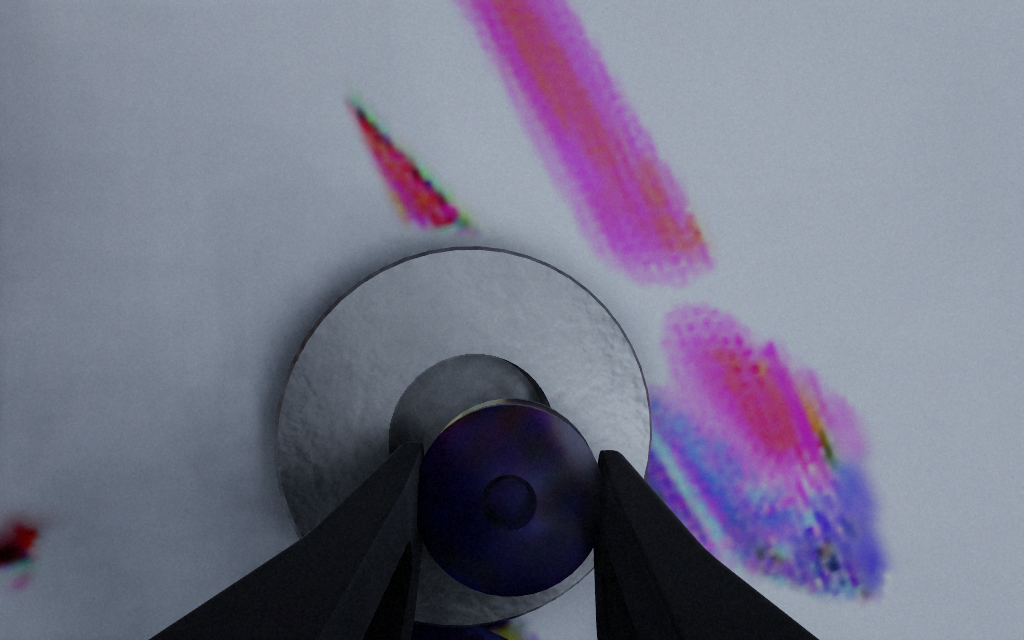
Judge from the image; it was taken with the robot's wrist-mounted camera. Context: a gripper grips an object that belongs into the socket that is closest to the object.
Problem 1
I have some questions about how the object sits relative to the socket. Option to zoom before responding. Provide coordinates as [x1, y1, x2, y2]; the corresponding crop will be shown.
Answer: [320, 280, 680, 640]
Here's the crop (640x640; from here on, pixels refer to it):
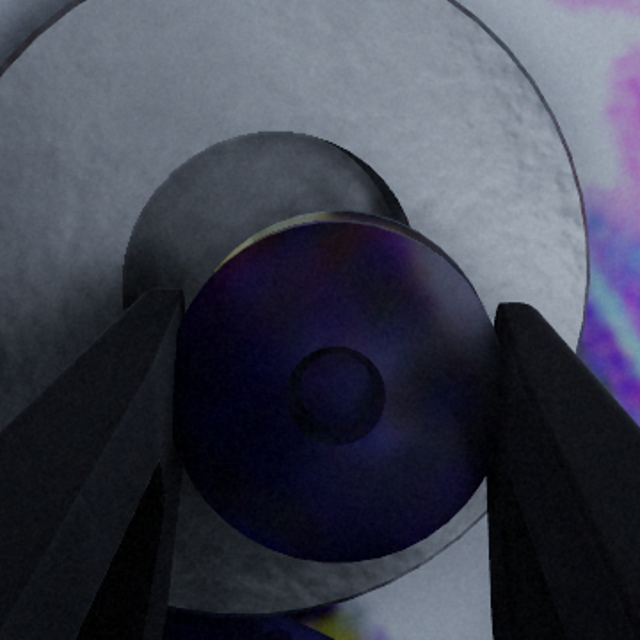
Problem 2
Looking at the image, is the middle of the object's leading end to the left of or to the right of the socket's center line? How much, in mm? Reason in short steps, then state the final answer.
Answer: Leading end at (338, 364), socket at (273, 281)
Gap along the axis ≈ 8.0 mm
Pushed straight in, it lands at (320, 343)
Its miss has a component of 46.5 px to the right
Scale that way ≈ 10.4 px/mm
Offset = 46.5 / 10.4 = 4.5 mm
So: 4.5 mm right
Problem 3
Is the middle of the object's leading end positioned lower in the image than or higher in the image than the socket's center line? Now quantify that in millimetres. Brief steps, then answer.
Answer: Leading end at (338, 364), socket at (273, 281)
Gap along the axis ≈ 8.0 mm
Pushed straight in, it lands at (320, 343)
Its miss has a component of 64.6 px toward the bottom of the picture
Scale that way ≈ 10.53 px/mm
Offset = 64.6 / 10.53 = 6.1 mm
So: 6.1 mm lower
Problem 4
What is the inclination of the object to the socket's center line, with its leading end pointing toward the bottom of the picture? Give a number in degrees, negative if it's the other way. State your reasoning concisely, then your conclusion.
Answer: Leading end at (338, 364)
10 mm back along its center line: (336, 391)
If it were straight, that would be at (365, 393)
The difference has a component of 2.5 px toward the top of the picture
At about 12.18 px/mm, that's 2.5 / 12.18 = 0.2 mm
Its back end leans asin(0.2 / 10) = 1° that way, so its leading end points toward the bottom of the picture
So: 1
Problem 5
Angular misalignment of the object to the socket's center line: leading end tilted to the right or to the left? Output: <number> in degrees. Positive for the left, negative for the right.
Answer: -14
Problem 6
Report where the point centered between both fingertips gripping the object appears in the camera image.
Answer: (338, 351)
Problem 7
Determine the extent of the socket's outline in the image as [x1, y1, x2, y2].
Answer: [122, 131, 418, 430]
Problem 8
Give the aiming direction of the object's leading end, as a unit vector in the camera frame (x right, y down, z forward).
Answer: [0.02, 0.00, 1.00]
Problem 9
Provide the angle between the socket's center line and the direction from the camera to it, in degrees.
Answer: 14
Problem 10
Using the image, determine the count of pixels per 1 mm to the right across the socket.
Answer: 10.5
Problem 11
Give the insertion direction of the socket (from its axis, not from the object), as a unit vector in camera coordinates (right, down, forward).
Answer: [-0.22, -0.02, 0.98]
